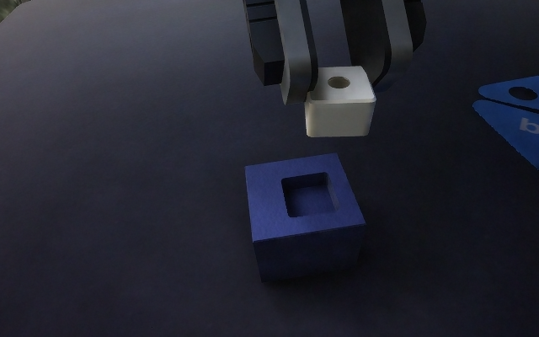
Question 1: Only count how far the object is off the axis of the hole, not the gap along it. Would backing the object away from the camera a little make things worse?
Yes
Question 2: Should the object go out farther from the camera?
No
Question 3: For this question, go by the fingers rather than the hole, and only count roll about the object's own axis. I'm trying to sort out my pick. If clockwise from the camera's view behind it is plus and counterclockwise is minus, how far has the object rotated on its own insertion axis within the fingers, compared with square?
9°
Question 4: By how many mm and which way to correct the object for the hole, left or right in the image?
6.3 mm left
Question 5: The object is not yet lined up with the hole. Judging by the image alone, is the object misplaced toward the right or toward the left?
Toward the right
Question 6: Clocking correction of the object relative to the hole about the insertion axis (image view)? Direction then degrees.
CCW 9 deg
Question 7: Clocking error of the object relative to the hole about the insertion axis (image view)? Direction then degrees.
CW 9 deg
